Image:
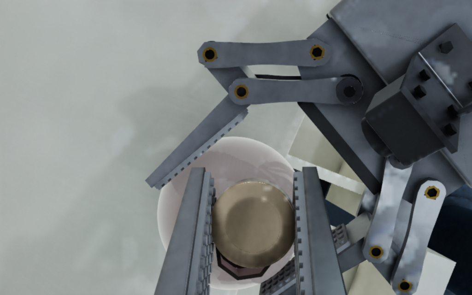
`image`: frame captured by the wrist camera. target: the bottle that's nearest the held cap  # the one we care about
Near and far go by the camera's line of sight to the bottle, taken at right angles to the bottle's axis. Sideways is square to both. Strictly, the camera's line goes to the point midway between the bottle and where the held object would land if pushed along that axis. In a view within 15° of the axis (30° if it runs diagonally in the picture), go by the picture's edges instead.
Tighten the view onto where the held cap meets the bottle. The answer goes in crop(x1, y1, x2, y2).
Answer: crop(120, 85, 330, 295)
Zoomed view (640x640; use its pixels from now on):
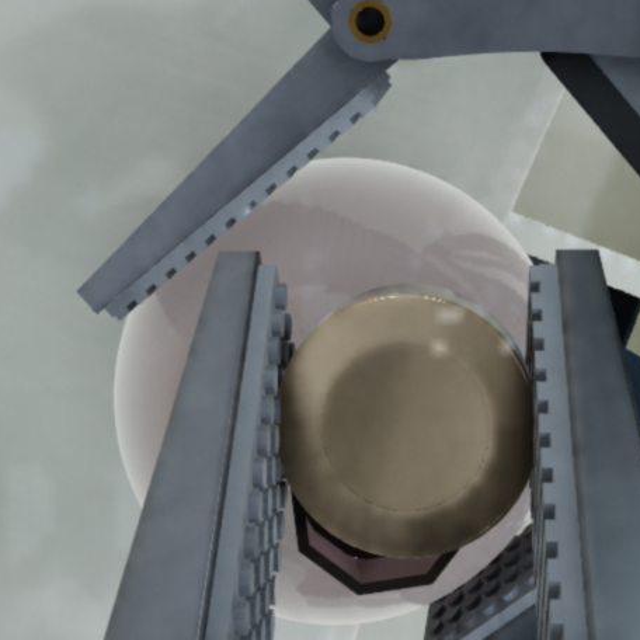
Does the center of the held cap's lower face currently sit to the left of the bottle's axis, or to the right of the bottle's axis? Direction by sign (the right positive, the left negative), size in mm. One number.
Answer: 7.7
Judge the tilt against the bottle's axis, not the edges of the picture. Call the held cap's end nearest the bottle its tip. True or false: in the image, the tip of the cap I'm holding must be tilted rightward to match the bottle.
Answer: False
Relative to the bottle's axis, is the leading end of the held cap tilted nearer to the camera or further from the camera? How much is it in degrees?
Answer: Further, 6°
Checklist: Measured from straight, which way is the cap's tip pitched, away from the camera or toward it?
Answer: The tip is pitched 6° away from the camera.
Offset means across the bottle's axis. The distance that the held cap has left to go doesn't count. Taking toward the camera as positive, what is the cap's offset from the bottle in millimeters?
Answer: 9.9 mm
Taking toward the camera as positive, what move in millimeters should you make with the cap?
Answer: -9.9 mm
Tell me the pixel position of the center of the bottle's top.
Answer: (385, 500)
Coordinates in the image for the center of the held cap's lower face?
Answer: (411, 405)
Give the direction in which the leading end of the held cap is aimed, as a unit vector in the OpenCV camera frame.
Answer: [0.08, 0.00, 1.00]
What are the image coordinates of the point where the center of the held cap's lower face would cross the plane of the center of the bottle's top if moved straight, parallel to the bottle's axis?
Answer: (408, 400)
